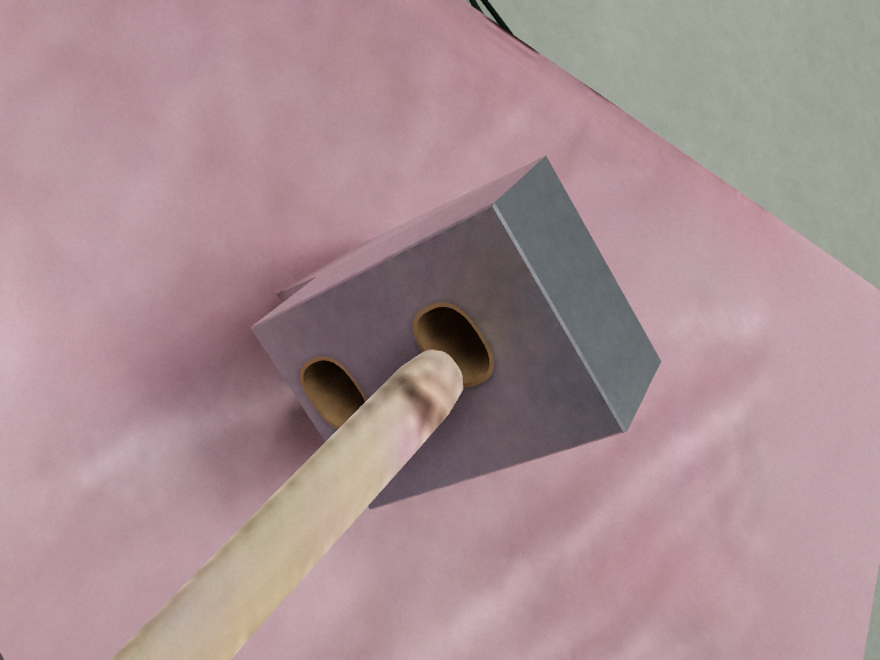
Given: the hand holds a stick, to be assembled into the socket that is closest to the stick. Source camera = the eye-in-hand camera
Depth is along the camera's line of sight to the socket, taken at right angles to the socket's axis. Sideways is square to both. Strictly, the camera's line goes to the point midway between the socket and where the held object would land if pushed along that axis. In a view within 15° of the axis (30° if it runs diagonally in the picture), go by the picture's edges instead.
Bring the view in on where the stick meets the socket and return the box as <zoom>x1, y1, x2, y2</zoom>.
<zoom>280, 250, 580, 550</zoom>
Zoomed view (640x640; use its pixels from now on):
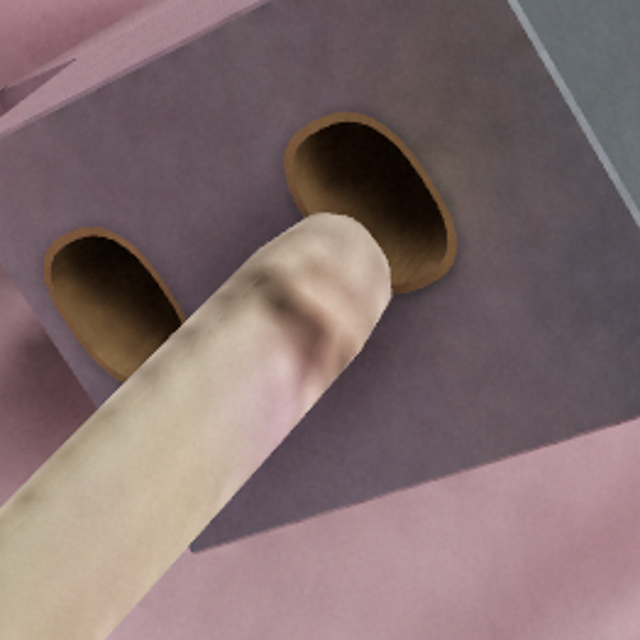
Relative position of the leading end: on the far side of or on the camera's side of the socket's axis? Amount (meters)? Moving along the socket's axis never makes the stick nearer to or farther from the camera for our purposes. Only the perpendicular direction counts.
far side, 0.0034 m
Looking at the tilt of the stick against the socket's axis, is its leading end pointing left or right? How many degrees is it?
right, 2 deg
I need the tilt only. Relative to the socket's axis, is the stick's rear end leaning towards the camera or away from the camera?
away
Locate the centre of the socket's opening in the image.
[369, 204]
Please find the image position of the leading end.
[358, 247]
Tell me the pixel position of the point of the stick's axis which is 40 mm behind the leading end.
[120, 501]
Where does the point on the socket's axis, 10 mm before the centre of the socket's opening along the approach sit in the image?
[329, 249]
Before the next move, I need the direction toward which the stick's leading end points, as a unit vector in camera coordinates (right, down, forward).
[0.56, -0.57, 0.61]
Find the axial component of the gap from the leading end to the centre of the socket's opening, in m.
0.0024 m
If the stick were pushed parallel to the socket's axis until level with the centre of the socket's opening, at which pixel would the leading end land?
[368, 236]
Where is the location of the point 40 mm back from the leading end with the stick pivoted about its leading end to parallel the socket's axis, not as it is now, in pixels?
[176, 458]
